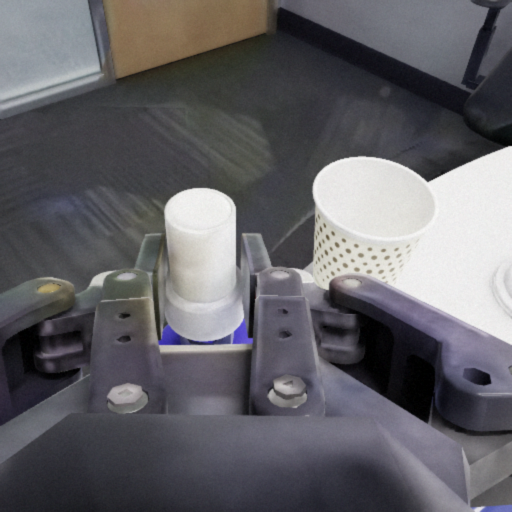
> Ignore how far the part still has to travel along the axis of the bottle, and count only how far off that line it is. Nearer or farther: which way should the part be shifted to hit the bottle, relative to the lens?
Farther
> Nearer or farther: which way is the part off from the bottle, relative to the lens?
Nearer
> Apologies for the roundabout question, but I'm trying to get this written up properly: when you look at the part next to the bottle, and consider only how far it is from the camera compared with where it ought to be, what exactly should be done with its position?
Move it farther from the camera
